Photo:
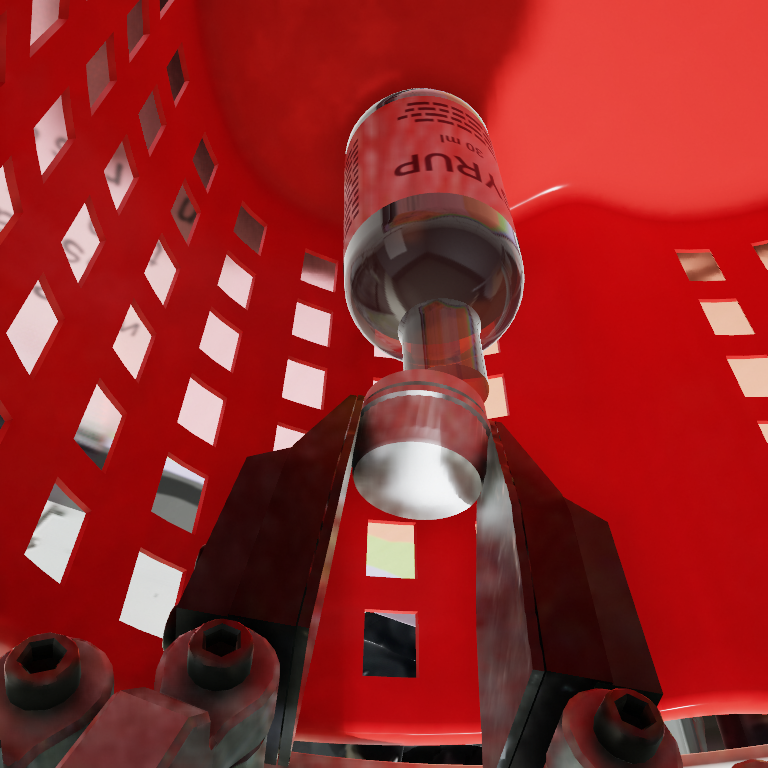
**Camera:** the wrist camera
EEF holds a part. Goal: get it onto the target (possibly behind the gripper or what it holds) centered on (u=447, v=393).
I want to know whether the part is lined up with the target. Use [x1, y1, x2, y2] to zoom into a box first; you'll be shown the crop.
[310, 330, 520, 540]
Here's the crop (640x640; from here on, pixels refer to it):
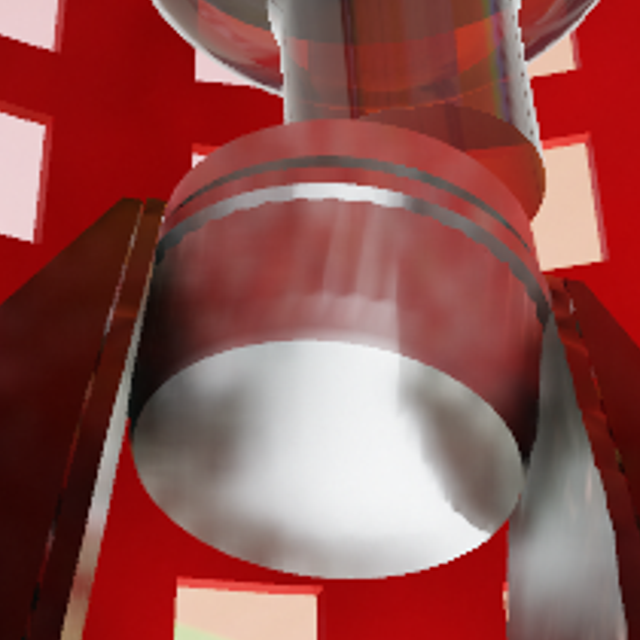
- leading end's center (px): (347, 250)
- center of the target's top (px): (417, 193)
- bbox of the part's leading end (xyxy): [159, 113, 539, 370]
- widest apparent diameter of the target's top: 256 px
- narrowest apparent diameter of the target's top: 170 px
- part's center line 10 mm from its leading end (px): (333, 389)
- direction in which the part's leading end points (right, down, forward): [0.11, -0.71, 0.70]
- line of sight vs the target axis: 48.1°
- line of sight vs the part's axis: 47.7°
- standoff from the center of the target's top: 2 mm
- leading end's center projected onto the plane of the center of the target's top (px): (344, 218)
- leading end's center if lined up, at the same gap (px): (421, 225)
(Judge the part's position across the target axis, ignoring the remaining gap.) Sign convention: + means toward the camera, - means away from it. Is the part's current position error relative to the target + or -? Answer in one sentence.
The error is -.
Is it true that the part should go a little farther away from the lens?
No
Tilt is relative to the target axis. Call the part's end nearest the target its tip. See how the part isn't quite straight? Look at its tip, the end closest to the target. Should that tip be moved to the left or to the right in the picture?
Left
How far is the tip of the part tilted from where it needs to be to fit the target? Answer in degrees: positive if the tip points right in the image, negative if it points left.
+8.0°
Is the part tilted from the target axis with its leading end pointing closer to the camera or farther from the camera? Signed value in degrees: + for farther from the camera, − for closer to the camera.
2.4
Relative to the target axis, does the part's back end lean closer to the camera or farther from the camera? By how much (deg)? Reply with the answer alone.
2.4° closer
